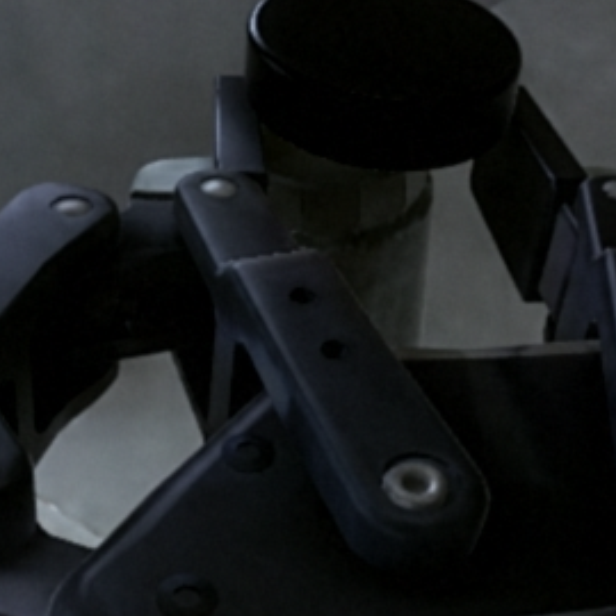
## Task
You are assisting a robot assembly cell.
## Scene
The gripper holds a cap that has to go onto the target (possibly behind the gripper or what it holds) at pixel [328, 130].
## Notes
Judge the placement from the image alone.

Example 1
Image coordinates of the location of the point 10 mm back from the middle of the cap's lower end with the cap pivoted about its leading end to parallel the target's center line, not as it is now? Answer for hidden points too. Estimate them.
(378, 40)
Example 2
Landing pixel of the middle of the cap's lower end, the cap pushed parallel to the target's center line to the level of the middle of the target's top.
(375, 189)
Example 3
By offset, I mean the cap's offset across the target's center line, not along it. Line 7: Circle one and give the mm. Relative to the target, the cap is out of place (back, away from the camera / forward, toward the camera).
Forward, toward the camera, 19 mm
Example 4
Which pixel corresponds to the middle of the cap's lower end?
(378, 93)
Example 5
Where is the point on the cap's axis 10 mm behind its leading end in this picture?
(385, 40)
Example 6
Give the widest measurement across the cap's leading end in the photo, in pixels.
268 px
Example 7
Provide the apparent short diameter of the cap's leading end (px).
139 px
